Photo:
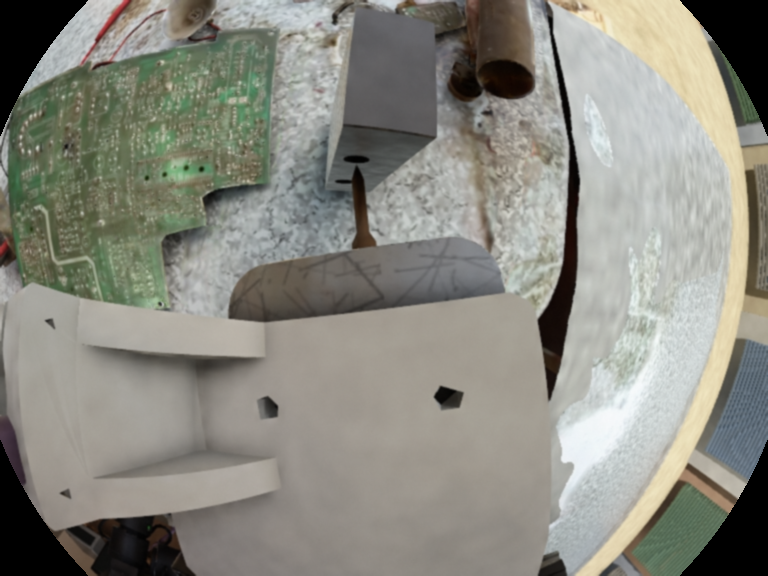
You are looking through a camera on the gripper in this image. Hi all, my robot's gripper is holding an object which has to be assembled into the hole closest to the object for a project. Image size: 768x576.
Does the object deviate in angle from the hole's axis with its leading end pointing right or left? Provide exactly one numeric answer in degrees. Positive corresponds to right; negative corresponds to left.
-8
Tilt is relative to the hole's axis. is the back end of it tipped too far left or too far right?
right
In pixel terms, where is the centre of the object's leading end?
(356, 163)
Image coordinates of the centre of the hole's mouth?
(356, 159)
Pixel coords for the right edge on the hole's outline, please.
(369, 160)
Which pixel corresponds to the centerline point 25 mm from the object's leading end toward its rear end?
(362, 224)
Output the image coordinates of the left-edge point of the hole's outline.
(343, 159)
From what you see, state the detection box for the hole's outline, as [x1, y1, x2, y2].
[343, 155, 369, 163]
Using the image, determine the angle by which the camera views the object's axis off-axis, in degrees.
73 deg
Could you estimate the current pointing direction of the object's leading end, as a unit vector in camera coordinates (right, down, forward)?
[-0.10, -0.98, -0.14]
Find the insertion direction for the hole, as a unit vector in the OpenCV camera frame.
[0.04, -0.99, -0.15]
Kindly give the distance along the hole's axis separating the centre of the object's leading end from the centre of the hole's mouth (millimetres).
1.7 mm
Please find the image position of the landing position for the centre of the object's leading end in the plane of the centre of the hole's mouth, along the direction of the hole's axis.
(356, 159)
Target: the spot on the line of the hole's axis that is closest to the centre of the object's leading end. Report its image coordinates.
(356, 163)
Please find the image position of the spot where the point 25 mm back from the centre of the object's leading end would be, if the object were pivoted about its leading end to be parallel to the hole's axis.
(353, 225)
